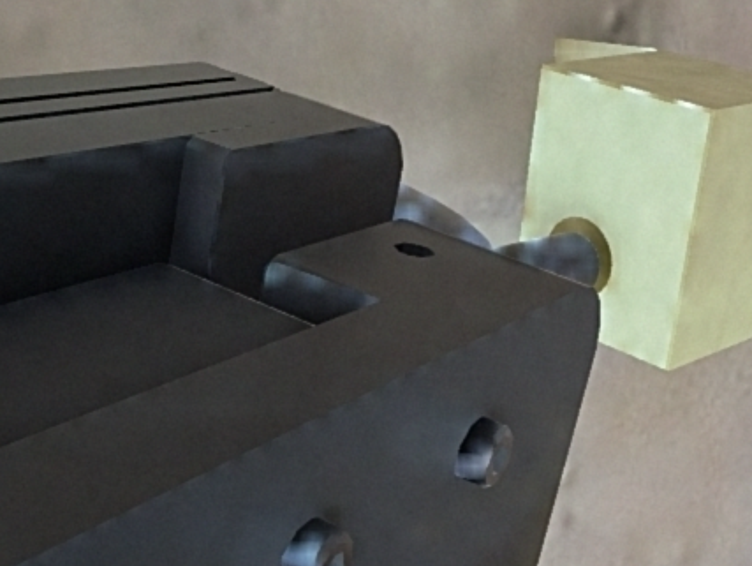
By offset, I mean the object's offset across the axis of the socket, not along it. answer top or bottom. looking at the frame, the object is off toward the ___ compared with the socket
bottom
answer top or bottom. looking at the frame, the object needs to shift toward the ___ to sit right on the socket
top
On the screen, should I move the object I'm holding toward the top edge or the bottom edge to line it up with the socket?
top
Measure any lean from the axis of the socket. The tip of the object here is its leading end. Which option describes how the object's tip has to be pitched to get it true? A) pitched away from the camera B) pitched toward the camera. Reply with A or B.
B
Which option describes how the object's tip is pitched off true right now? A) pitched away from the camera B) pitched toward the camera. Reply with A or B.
A
